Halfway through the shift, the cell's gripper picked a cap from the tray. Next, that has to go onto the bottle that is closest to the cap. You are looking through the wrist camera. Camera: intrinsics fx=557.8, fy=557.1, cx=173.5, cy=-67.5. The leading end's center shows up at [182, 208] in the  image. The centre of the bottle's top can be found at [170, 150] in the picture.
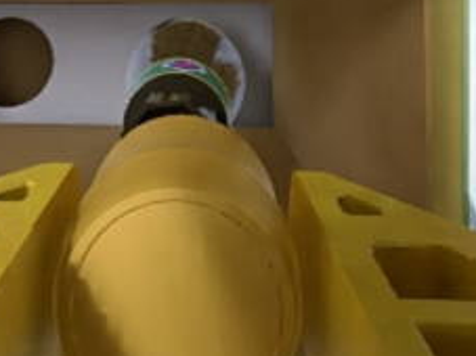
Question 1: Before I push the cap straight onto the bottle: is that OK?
No. Shift the cap 4.9 mm left and 1.7 mm down in the image. Then guide it straight on.
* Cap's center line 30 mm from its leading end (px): [176, 295]
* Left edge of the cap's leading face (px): [91, 206]
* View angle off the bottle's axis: 14.2°
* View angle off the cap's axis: 20.1°
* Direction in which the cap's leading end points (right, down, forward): [0.04, 0.11, 0.99]
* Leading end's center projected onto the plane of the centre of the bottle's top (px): [188, 144]
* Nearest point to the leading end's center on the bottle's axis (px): [156, 217]
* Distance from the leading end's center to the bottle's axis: 5.2 mm
